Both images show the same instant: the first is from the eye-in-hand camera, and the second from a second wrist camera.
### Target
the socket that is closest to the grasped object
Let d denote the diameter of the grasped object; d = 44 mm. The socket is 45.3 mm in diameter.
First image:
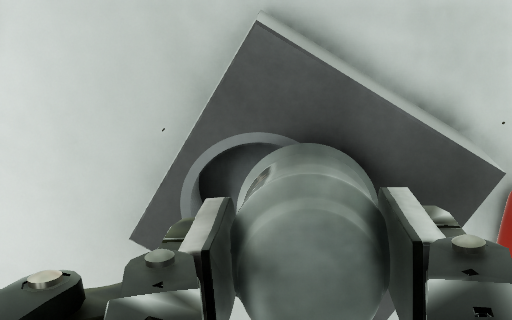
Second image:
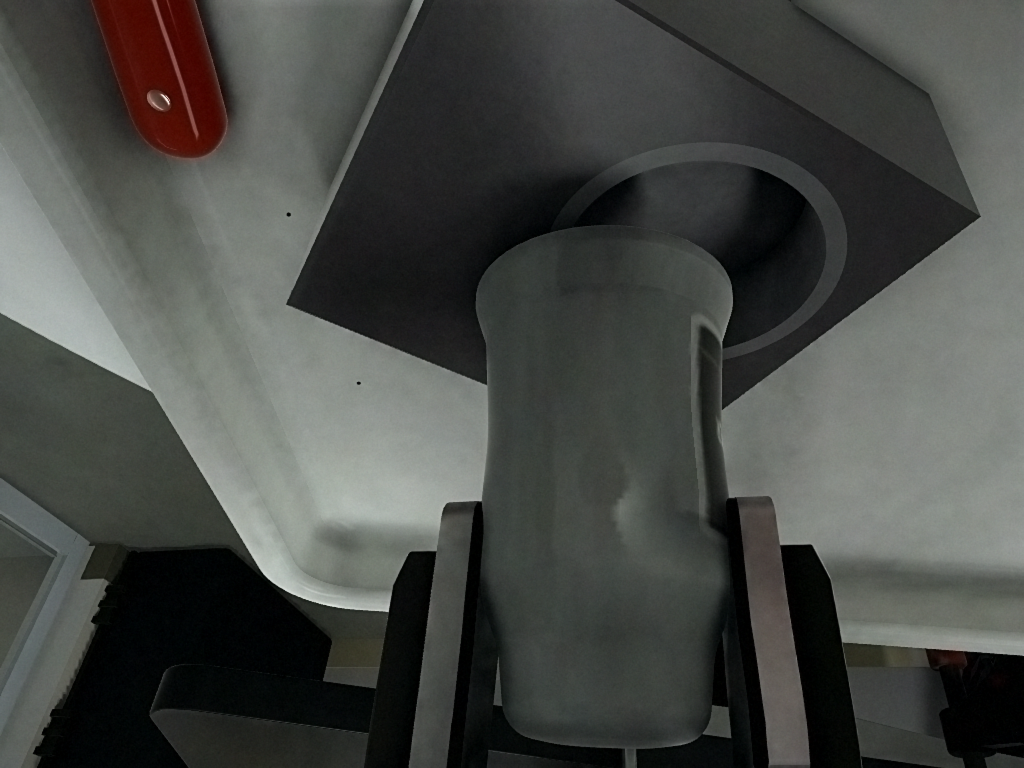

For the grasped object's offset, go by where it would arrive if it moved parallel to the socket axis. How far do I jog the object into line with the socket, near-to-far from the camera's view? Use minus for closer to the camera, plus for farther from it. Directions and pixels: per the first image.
+1.5 mm
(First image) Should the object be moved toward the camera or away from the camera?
away from the camera
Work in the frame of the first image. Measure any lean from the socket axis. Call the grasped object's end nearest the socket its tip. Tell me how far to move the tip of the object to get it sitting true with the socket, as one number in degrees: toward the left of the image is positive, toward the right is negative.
1.9°
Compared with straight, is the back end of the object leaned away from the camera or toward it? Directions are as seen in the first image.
Toward the camera
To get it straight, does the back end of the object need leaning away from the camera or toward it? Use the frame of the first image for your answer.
Away from the camera
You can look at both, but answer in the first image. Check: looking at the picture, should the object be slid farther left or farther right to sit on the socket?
Farther left
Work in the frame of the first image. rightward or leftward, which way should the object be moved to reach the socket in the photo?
leftward
